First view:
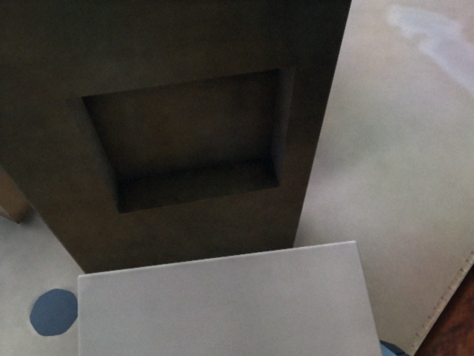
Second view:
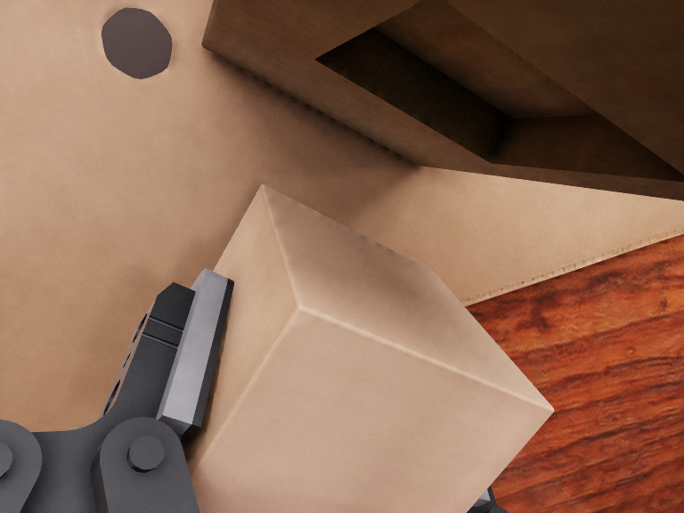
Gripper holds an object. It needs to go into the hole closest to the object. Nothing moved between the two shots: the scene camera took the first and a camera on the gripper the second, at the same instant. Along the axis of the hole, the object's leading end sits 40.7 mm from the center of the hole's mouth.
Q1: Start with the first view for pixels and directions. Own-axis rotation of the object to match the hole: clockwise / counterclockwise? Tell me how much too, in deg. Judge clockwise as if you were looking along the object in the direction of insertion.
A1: counterclockwise, 2°

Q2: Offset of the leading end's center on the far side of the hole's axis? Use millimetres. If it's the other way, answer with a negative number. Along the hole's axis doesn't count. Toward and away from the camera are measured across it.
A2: +2

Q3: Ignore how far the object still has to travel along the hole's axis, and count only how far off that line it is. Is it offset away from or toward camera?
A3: Away

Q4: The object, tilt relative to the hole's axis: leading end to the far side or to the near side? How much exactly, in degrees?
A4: near side, 12°

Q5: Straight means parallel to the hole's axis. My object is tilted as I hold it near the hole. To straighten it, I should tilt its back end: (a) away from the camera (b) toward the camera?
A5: b

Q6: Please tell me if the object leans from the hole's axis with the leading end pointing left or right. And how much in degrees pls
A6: right, 3°

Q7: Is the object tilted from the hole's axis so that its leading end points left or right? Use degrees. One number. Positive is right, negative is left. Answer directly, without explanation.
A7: +3

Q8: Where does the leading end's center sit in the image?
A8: [218, 277]

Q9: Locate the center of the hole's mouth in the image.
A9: [193, 151]

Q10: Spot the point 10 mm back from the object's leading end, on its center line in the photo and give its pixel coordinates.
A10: [223, 316]

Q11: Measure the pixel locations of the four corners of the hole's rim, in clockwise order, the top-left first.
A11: [64, 99], [296, 65], [279, 186], [119, 214]

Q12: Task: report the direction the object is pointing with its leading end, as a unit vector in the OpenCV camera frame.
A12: [-0.13, -0.93, 0.34]

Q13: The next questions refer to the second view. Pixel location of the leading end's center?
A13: [390, 282]

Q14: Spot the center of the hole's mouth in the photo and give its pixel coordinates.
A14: [473, 111]

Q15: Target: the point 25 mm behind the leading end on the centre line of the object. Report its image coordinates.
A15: [332, 366]

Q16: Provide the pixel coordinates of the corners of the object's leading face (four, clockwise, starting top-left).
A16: [261, 182], [433, 270], [557, 411], [299, 305]

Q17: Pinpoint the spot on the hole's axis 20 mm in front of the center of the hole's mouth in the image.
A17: [432, 197]

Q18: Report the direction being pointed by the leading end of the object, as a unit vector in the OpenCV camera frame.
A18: [0.52, -0.81, -0.26]

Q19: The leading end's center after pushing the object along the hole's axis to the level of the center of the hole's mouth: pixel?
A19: [470, 113]

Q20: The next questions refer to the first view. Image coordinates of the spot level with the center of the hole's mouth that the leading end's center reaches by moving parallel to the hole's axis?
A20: [197, 155]

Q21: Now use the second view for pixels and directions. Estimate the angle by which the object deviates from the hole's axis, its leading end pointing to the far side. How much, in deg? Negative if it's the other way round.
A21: -9

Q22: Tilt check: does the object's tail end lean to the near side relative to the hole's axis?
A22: no

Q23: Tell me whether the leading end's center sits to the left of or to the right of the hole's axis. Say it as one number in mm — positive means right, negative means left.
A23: 0
